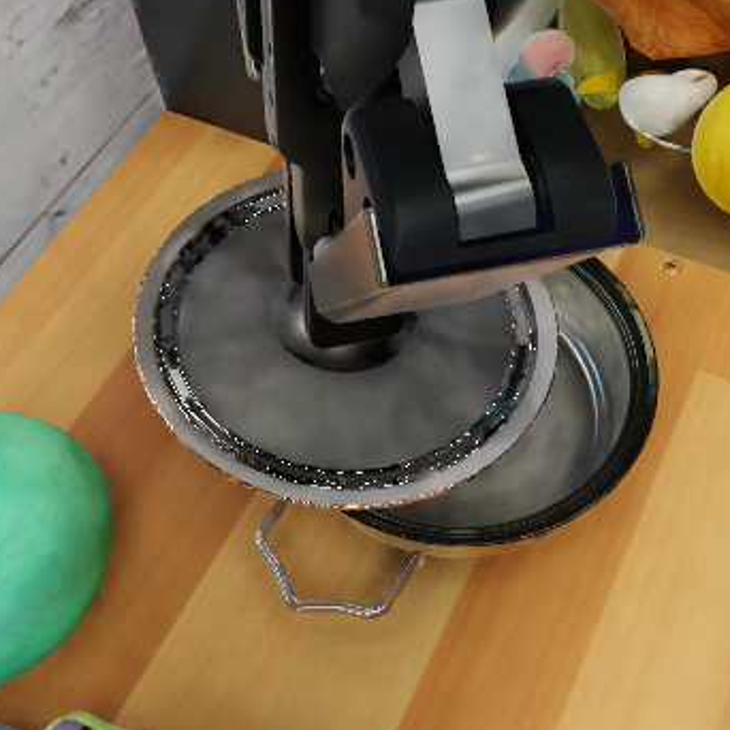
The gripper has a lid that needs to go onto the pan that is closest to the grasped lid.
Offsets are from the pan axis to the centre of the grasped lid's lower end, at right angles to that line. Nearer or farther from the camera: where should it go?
farther

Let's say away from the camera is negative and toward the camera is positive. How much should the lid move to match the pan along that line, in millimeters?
-1.4 mm

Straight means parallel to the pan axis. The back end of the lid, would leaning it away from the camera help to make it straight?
No

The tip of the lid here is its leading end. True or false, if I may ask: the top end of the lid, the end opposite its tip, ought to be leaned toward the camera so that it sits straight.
True

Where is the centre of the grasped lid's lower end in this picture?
(342, 321)

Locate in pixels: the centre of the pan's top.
(449, 354)

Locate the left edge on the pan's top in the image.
(255, 360)

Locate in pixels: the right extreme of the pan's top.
(656, 347)

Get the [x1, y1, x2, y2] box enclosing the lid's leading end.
[161, 191, 527, 486]

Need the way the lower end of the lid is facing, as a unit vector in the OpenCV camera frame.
[0.03, 0.62, 0.78]

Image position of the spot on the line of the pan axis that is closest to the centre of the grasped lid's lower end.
(451, 311)

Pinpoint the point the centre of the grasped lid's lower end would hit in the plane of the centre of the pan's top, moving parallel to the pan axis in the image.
(347, 362)
